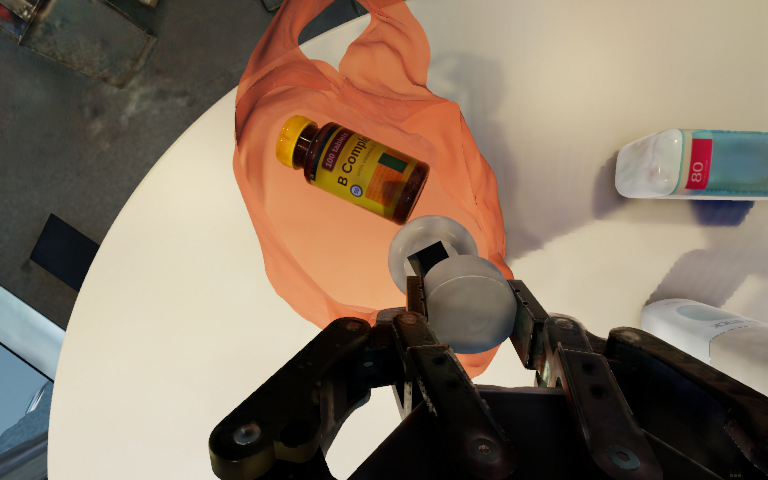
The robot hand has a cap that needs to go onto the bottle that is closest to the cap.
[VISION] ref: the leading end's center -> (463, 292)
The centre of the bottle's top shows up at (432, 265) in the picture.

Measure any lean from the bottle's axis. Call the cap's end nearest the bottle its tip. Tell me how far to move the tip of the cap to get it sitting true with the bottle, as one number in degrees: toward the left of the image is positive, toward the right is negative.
-4°

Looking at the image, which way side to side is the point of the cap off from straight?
Left

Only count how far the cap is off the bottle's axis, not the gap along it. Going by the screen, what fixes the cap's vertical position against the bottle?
Bring it higher

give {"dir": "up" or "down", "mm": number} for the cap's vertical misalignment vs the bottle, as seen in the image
{"dir": "down", "mm": 7}

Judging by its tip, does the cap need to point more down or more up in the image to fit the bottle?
down

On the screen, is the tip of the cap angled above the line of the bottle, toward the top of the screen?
Yes

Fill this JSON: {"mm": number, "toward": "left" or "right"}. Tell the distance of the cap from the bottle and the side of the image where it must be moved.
{"mm": 14, "toward": "left"}

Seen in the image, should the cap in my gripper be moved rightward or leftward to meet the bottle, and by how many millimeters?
Leftward, 14 mm

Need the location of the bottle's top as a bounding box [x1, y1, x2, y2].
[404, 237, 460, 293]

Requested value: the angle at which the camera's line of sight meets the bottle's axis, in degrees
8°

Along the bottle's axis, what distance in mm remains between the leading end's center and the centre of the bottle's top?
Hard to tell when looking along the axis: about 32 to 54 mm. A look from the side would help.
